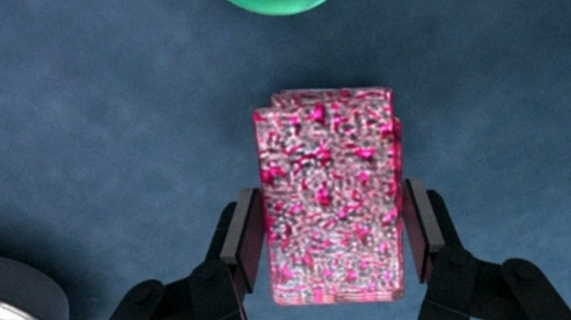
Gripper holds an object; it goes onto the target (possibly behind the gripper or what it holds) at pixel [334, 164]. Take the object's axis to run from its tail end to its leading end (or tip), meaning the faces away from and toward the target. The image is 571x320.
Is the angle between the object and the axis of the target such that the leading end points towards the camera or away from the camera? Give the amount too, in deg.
Away, 22 degrees
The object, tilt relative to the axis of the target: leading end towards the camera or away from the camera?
Away
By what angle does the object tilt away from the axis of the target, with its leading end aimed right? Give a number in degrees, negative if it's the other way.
1
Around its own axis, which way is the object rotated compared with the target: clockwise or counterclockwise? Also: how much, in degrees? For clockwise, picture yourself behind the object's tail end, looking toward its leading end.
Clockwise, 1 degree
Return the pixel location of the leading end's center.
[336, 214]
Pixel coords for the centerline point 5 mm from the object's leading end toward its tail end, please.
[336, 218]
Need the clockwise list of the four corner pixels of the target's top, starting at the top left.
[268, 94], [387, 85], [385, 218], [292, 225]
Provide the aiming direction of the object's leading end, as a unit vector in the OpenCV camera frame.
[0.00, -0.16, 0.99]
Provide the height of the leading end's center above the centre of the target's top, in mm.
42.6 mm
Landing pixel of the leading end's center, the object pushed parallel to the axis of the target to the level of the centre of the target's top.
[334, 163]
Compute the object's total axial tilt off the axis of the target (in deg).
22 degrees
